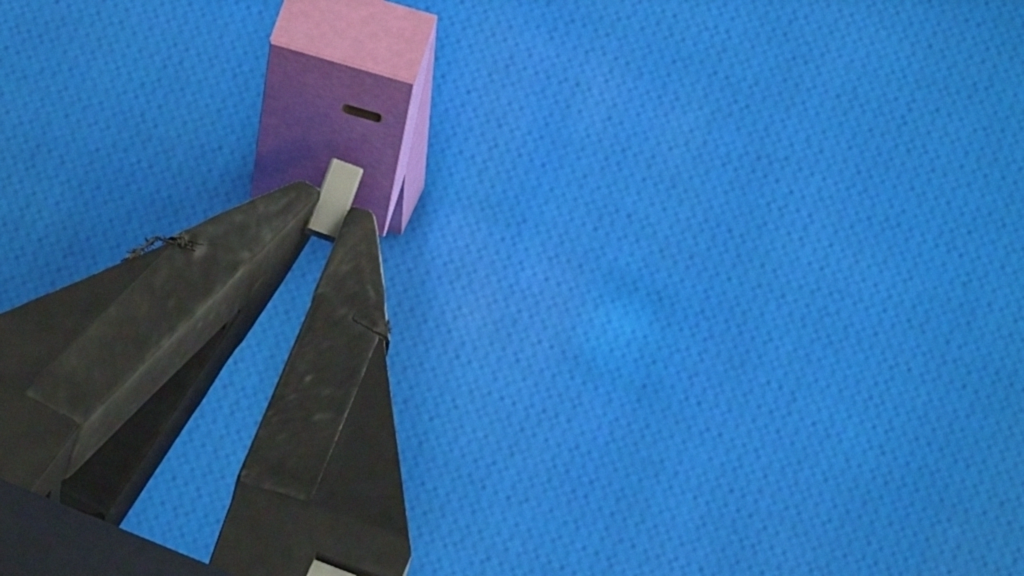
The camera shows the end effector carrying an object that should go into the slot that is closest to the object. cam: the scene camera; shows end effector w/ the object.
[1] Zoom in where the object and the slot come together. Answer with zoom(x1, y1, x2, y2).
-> zoom(220, 60, 420, 260)
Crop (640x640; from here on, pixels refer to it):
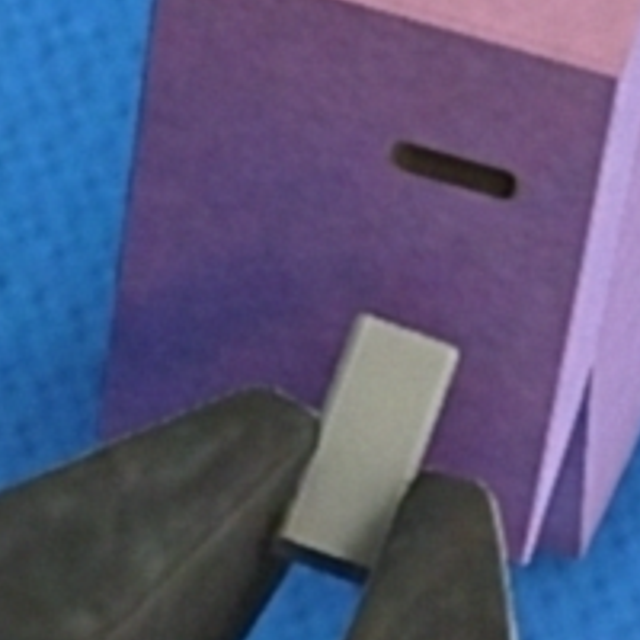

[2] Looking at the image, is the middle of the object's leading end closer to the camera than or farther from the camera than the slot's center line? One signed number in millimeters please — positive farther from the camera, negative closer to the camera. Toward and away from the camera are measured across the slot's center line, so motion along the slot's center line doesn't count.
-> +3

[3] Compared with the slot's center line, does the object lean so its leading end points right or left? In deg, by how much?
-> right, 1°

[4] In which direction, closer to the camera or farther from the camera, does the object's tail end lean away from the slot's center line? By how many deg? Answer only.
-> closer, 1°
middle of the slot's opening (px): (455, 171)
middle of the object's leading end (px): (405, 340)
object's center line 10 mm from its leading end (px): (343, 509)
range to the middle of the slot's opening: 48.5 cm
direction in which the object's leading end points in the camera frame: [0.25, -0.79, 0.56]
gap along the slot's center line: 8 mm
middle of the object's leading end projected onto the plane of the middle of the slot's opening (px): (449, 209)
